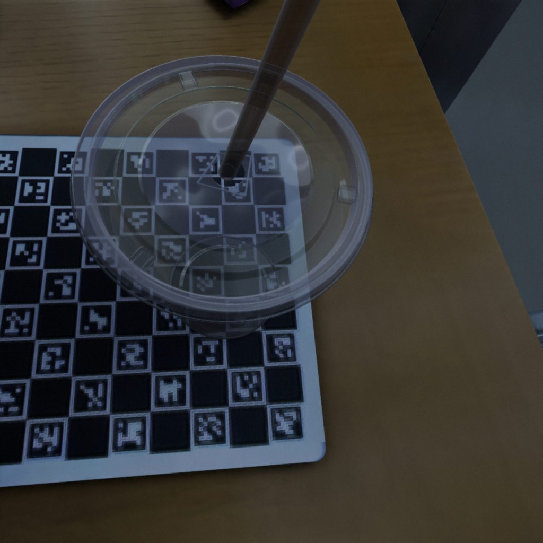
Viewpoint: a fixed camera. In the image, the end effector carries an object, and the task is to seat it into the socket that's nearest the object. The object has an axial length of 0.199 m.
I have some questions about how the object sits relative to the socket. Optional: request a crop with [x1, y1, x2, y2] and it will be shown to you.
[160, 90, 310, 240]
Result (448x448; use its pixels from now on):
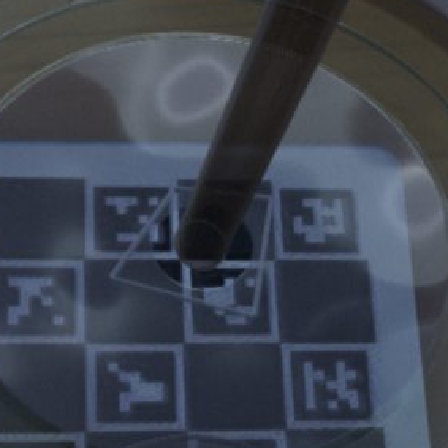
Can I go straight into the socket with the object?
No. Tilt the object's upper end 9 degrees left and 9 degrees farther from the camera, pivoting on its lower end. Then slide it straight in.
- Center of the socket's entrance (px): (200, 253)
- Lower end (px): (200, 245)
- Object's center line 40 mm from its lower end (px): (288, 44)
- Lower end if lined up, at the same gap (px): (200, 246)
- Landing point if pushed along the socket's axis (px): (199, 252)
